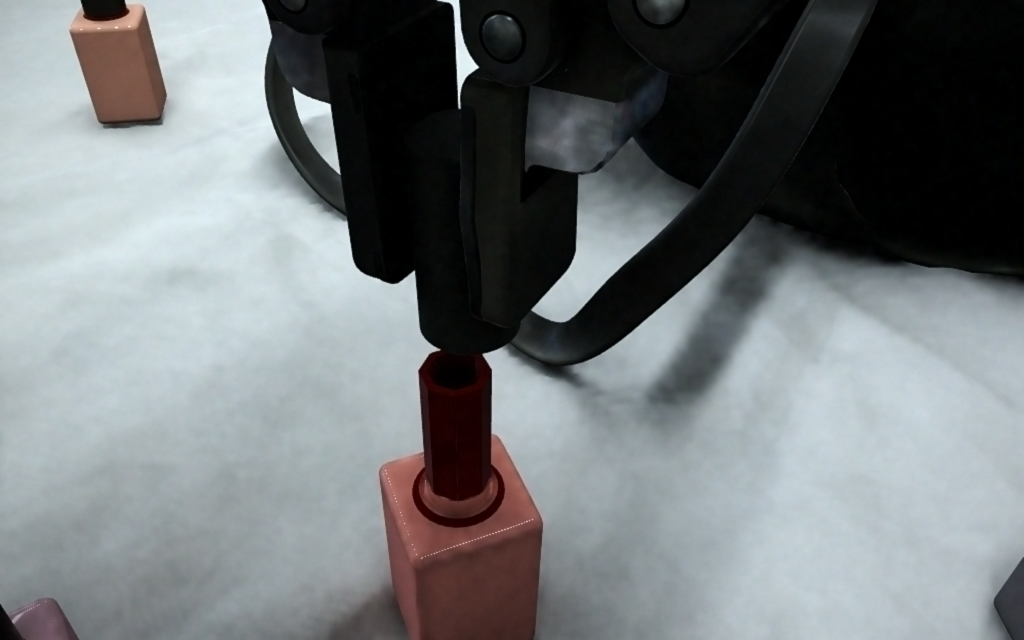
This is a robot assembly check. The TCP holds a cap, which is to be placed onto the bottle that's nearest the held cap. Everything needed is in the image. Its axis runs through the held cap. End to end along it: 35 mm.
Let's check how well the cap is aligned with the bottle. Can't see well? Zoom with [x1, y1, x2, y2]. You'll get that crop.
[380, 300, 540, 460]
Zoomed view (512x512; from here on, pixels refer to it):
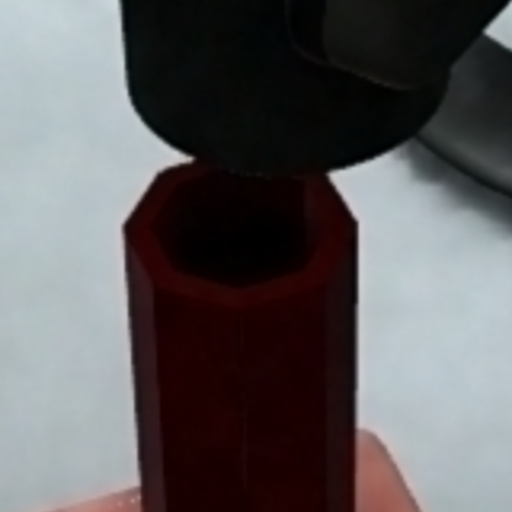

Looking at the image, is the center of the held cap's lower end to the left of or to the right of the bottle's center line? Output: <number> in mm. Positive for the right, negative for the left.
+3
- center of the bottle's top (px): (240, 225)
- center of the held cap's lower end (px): (288, 73)
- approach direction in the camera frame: [-0.02, 0.77, 0.64]
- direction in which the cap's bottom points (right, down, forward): [0.00, 0.78, 0.63]

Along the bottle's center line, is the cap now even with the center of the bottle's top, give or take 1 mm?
no
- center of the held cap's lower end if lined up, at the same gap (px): (236, 82)
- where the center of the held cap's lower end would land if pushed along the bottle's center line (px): (290, 215)
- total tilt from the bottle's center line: 1 deg
